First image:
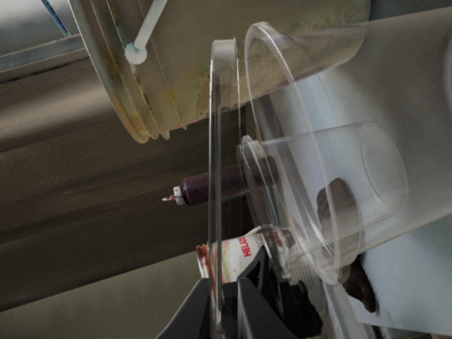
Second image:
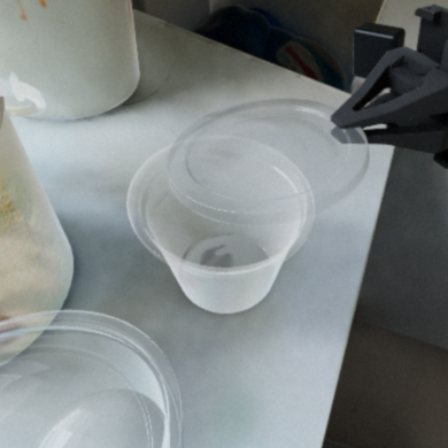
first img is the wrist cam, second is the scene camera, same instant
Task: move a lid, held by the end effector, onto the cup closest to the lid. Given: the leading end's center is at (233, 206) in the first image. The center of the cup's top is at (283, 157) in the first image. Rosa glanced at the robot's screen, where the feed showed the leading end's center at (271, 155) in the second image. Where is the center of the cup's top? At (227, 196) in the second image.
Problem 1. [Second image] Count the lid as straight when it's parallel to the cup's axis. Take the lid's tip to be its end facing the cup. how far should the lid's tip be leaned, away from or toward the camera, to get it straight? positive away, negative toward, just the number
+9.7°
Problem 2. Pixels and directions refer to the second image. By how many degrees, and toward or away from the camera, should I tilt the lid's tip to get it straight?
9.7 degrees, away from the camera.
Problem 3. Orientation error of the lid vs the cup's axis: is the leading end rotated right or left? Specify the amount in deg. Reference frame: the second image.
14.0° right
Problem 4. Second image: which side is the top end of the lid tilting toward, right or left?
left
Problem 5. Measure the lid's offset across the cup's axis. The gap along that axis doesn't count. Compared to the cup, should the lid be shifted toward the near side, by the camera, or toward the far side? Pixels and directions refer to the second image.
Toward the near side, 13 mm.
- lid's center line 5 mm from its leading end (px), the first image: (220, 206)
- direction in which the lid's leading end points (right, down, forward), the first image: [1.00, 0.00, 0.01]
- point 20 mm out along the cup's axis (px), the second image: (227, 175)
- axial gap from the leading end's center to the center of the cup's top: 30 mm
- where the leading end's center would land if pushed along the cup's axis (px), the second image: (267, 185)
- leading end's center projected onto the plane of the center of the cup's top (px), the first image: (305, 183)
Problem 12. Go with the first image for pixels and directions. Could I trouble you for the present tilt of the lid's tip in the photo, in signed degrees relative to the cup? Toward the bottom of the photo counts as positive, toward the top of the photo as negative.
+17.0°
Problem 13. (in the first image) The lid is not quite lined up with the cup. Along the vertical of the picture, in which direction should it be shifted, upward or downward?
Upward
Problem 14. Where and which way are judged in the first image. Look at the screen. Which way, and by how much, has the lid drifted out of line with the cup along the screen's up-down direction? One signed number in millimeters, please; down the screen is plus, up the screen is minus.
+13 mm
